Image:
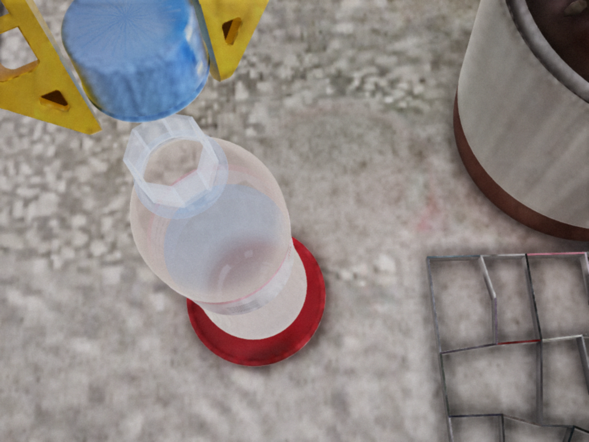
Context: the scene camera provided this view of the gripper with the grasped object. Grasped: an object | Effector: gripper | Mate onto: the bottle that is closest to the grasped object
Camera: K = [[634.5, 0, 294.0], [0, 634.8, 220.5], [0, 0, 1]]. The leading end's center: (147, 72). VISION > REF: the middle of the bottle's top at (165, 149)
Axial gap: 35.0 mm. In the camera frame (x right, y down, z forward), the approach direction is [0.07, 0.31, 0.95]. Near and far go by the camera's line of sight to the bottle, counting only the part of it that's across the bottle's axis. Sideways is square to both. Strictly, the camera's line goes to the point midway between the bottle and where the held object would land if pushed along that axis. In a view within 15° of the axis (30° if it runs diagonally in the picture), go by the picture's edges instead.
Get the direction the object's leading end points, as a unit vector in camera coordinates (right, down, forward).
[0.06, 0.46, 0.89]
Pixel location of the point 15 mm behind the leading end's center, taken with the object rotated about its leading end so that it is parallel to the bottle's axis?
(128, 38)
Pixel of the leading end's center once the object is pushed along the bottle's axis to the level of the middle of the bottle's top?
(181, 132)
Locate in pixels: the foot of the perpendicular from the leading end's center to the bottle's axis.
(128, 92)
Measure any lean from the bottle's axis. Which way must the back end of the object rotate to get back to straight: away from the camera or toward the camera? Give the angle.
Toward the camera, 7°
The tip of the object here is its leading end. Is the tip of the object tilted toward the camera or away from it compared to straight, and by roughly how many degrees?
Toward the camera, 7°
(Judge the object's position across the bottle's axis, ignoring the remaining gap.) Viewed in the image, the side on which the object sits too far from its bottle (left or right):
Right
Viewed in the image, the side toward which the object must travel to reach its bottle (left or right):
Left
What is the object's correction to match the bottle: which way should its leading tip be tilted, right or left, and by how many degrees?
Right, 6 degrees
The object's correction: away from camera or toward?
Toward the camera.
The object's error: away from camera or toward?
Away from the camera.
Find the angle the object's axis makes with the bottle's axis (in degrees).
9°
